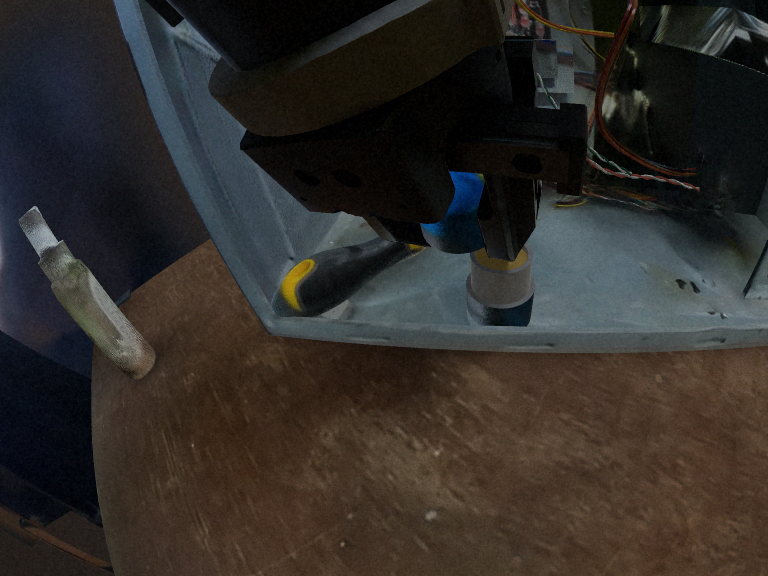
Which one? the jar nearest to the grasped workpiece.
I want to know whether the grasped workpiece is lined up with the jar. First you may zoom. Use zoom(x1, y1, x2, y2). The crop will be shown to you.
zoom(360, 70, 620, 330)
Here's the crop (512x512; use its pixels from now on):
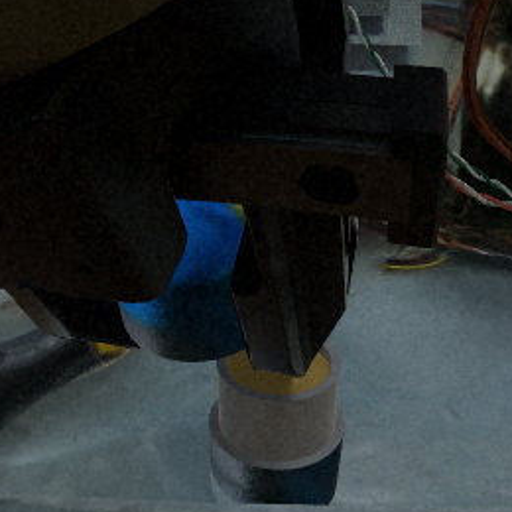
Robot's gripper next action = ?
Swing the grasped workpiece's tail end 3° right and 12° away from the camera, pivoting on its bottom. Shift the grasped workpiece 16.4 mm right and 5.1 mm towards the camera. Then push it straight on.
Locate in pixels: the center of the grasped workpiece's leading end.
[200, 305]
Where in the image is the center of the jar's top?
[278, 360]
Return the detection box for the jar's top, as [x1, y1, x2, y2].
[216, 324, 340, 401]
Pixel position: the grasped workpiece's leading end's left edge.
[123, 311]
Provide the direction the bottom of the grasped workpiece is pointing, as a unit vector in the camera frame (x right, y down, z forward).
[0.29, 0.58, 0.76]
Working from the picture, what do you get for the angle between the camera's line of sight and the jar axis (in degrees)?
53
